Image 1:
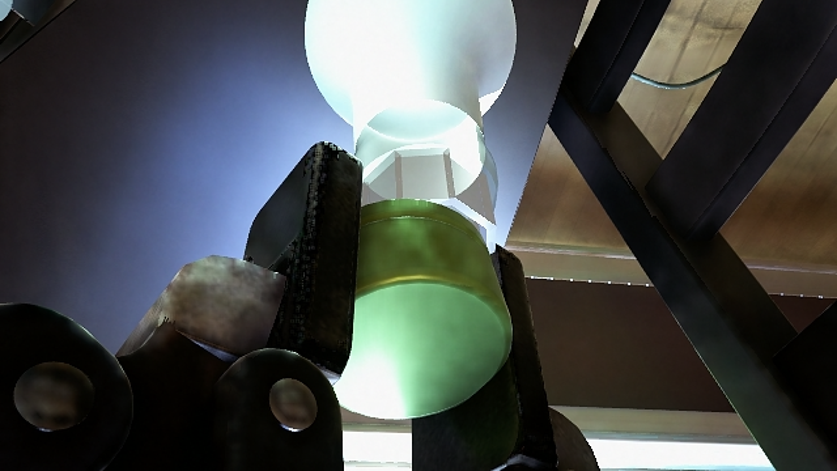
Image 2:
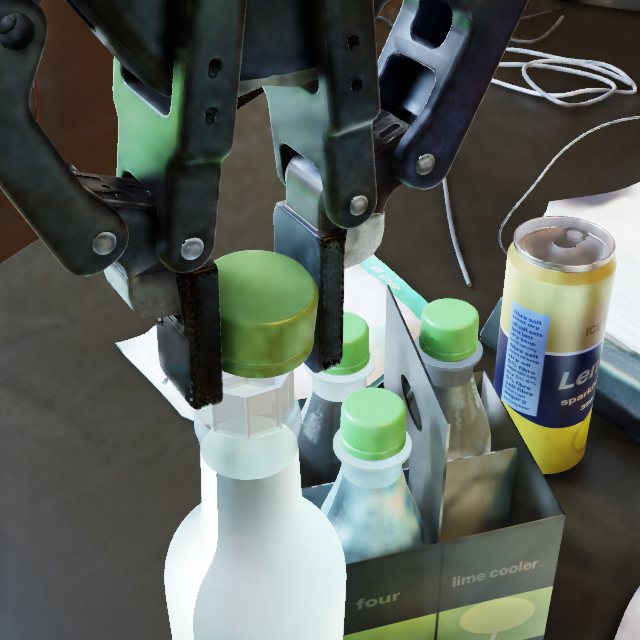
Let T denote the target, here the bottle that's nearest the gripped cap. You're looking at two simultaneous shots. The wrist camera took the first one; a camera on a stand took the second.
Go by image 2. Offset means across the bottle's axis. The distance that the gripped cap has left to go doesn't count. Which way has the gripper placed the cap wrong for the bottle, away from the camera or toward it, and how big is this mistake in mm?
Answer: Away from the camera, 4.0 mm.
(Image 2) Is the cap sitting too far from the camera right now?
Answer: Yes
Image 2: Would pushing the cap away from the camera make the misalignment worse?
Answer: Yes
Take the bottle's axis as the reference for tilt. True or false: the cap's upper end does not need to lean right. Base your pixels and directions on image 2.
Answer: true
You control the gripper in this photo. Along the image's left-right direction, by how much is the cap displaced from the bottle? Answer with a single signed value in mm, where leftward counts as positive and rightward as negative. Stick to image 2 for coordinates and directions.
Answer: -2.5 mm
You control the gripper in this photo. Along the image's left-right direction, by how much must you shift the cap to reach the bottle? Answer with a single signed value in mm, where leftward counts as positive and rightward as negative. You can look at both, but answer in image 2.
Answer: +2.5 mm
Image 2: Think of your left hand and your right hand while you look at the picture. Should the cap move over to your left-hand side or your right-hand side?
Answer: It should move over to the left-hand side.
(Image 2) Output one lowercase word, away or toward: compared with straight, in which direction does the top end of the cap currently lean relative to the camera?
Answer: toward
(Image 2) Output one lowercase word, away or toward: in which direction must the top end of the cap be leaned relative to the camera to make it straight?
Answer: away
